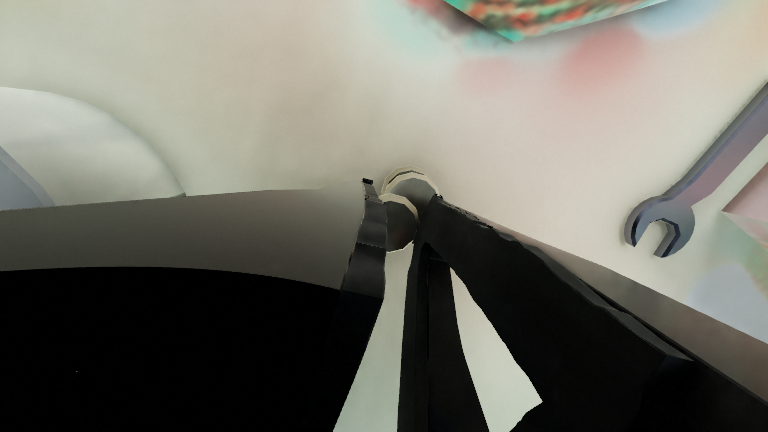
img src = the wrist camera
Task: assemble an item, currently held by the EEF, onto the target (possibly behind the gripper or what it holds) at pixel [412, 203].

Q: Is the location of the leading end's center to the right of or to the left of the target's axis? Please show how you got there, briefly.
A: Leading end at (388, 221), target at (412, 203)
Gap along the axis ≈ 2.4 mm
Pushed straight on, it lands at (388, 218)
Its miss has a component of 28.1 px to the left
Scale that way ≈ 3.58 px/mm
Offset = 28.1 / 3.58 = 7.8 mm
=> left

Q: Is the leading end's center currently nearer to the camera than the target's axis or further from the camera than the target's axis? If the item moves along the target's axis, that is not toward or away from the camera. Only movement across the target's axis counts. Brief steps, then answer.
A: Leading end at (388, 221), target at (412, 203)
Gap along the axis ≈ 2.4 mm
Pushed straight on, it lands at (388, 218)
Its miss has a component of 6.6 px further from the camera
Scale that way ≈ 3.45 px/mm
Offset = 6.6 / 3.45 = 1.9 mm
=> further
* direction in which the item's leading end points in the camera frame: [-0.04, -0.33, 0.94]
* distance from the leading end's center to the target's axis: 8.1 mm
